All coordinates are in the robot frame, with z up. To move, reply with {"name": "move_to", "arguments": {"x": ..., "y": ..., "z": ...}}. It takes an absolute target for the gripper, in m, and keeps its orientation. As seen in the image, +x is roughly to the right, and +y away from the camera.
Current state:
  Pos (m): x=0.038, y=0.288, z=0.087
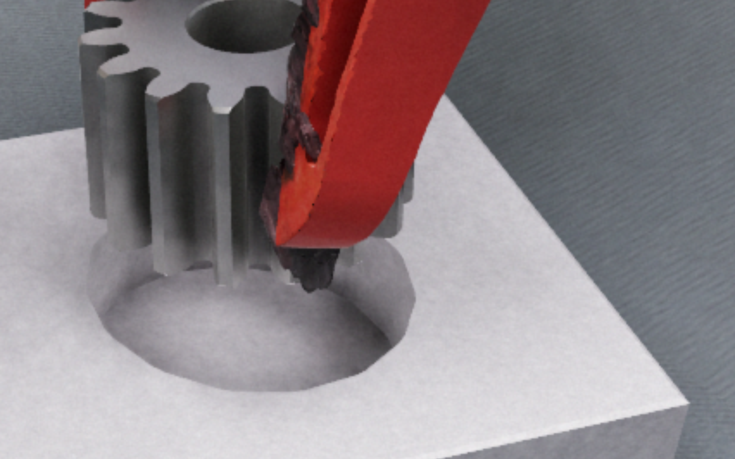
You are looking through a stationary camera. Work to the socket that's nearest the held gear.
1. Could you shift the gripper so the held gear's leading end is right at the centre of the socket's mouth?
{"name": "move_to", "arguments": {"x": 0.039, "y": 0.290, "z": 0.071}}

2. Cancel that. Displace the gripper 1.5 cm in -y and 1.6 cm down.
{"name": "move_to", "arguments": {"x": 0.038, "y": 0.273, "z": 0.071}}
